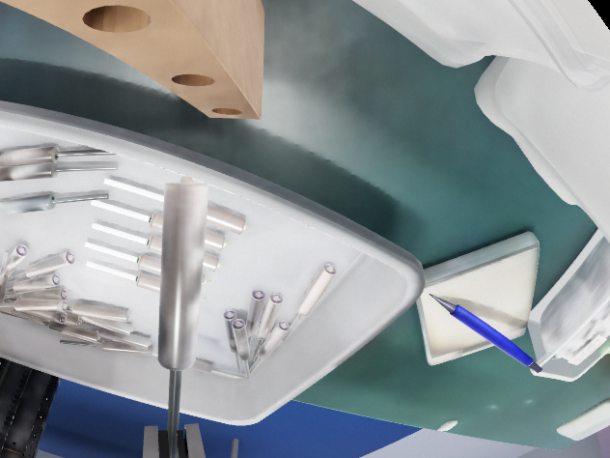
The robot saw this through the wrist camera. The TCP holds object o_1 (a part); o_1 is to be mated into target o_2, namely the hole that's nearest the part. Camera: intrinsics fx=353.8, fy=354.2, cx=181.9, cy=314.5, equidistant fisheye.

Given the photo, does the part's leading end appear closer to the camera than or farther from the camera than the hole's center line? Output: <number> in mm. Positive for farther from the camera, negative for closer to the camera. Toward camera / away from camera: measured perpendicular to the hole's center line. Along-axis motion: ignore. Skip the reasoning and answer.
-8.8
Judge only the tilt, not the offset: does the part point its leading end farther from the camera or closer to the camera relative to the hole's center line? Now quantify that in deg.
closer, 1°
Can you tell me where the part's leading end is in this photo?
x=187, y=175
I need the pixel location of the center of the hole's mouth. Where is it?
x=193, y=80
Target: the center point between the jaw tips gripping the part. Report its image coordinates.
x=171, y=439
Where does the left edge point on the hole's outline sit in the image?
x=171, y=79
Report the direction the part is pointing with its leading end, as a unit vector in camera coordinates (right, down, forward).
[0.06, -0.93, -0.37]
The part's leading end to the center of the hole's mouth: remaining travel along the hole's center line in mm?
26.5 mm
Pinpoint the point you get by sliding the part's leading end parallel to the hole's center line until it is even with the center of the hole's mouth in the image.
x=192, y=70
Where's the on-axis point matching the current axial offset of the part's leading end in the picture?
x=187, y=176
